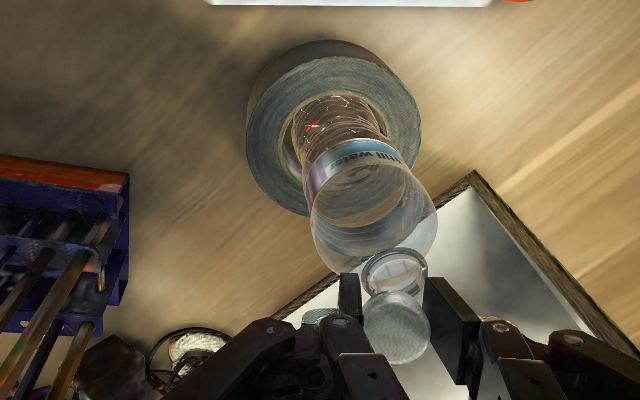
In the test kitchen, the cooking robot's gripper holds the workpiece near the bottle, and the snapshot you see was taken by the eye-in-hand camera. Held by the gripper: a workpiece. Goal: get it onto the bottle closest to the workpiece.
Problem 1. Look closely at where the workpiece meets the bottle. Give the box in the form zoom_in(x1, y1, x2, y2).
zoom_in(320, 230, 490, 400)
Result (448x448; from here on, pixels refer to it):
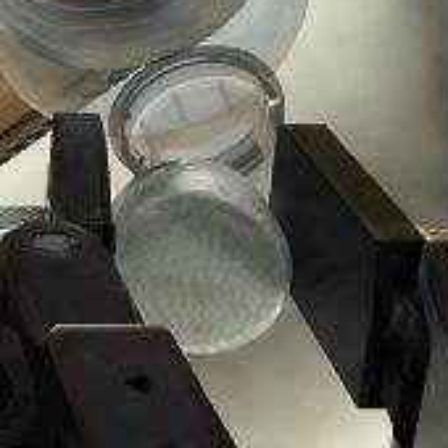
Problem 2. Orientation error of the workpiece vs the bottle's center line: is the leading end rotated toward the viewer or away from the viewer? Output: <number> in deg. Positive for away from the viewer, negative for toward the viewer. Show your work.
If it were straight, the workpiece would be seen about 51° from end-on
It's seen about 32° from end-on
Its tail end leans 51 - 32 = 19° toward the viewer, so its leading end points away from the viewer
Final answer: +19
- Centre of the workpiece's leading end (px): (187, 240)
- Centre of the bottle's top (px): (213, 161)
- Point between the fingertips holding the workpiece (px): (184, 177)
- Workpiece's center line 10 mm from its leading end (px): (200, 278)
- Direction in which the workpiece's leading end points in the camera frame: [-0.02, -0.25, 0.97]
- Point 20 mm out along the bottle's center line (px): (253, 261)
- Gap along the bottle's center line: 14.8 mm
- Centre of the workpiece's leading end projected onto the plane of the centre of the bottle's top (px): (162, 168)
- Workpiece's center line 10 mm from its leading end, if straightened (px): (206, 296)
